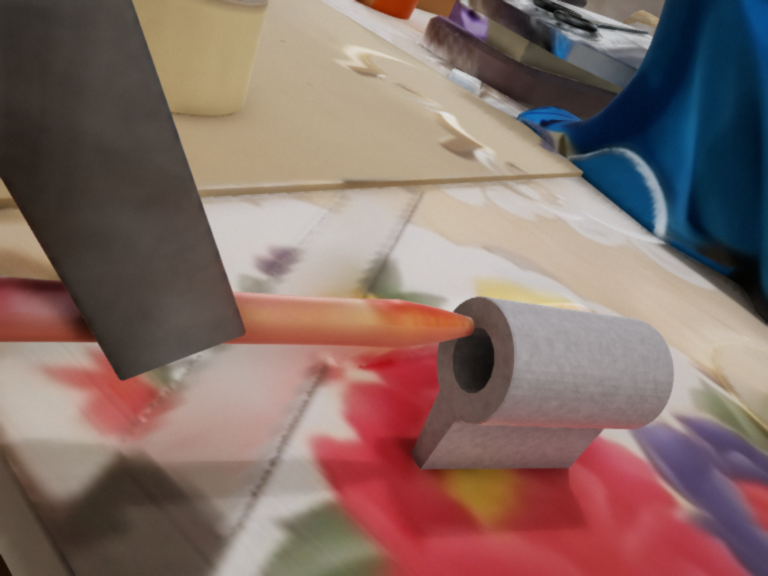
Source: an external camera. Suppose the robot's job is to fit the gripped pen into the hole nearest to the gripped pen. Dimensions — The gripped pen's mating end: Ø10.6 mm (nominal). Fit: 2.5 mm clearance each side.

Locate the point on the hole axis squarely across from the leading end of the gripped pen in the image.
[468, 358]
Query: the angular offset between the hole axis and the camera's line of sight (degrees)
52
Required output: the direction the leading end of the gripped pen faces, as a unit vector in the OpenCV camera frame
[0.85, 0.06, 0.53]
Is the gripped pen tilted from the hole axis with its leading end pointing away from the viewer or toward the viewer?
away
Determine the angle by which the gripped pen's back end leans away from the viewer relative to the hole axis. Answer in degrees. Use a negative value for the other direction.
-2
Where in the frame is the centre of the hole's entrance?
[472, 359]
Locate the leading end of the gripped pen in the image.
[468, 326]
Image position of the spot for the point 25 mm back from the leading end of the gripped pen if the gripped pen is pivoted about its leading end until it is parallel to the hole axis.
[375, 315]
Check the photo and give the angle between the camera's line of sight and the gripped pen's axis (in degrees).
51
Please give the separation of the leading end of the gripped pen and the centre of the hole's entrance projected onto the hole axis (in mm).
1.3
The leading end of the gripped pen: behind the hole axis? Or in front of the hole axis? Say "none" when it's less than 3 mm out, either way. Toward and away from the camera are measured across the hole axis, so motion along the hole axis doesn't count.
none
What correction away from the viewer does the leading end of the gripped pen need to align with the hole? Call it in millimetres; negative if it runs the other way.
-1.1
